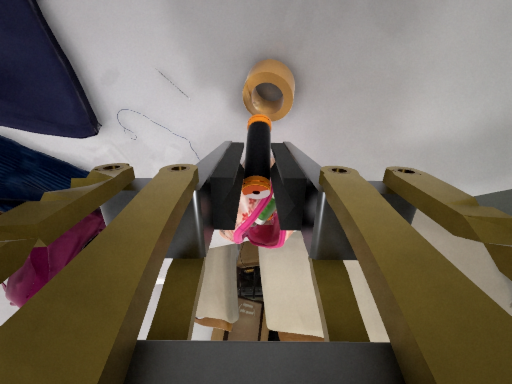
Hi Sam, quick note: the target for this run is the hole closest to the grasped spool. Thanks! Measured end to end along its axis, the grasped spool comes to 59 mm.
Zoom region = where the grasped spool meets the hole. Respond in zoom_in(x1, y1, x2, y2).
zoom_in(170, 40, 350, 220)
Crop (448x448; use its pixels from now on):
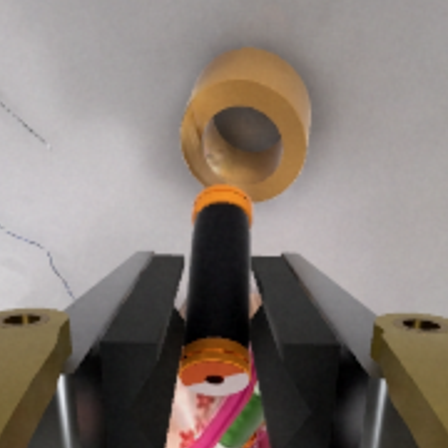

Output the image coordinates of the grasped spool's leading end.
(222, 207)

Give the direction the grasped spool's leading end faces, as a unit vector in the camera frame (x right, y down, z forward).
[0.04, -0.87, 0.49]

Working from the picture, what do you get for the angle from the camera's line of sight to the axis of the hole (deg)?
32.5 degrees

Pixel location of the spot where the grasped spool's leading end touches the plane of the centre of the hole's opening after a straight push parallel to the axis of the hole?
(240, 139)

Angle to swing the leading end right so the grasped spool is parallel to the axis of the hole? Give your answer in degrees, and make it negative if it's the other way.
8.1

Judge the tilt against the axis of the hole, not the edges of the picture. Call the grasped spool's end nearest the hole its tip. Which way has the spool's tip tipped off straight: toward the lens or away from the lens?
Toward the lens, by 3.3°.

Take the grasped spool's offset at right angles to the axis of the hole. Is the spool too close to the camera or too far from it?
Too close

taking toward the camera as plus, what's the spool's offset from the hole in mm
+2.7 mm
